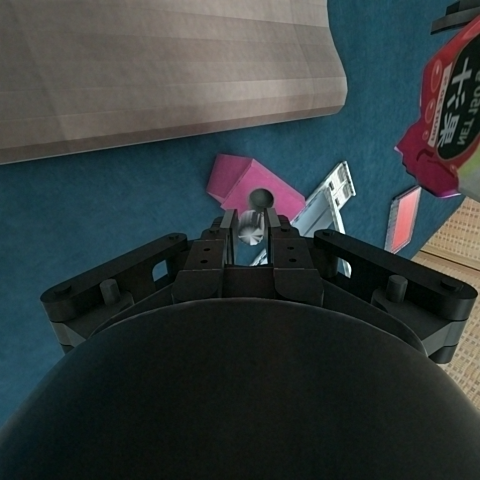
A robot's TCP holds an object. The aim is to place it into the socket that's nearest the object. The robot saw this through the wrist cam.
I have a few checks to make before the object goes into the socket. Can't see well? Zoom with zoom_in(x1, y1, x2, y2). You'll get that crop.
zoom_in(210, 170, 310, 270)
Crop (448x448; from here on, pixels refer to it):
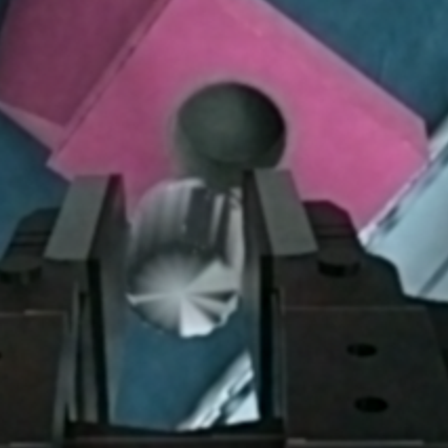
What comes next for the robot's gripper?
Shift the object 3.4 mm right and 2.6 mm closer to the camera. Then slide it straight in.
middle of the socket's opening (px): (228, 136)
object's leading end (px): (191, 226)
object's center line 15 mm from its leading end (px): (182, 281)
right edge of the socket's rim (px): (285, 146)
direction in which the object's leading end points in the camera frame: [0.12, -0.56, 0.82]
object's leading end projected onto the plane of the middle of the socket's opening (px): (206, 147)
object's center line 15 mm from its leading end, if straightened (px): (181, 279)
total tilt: 2 degrees
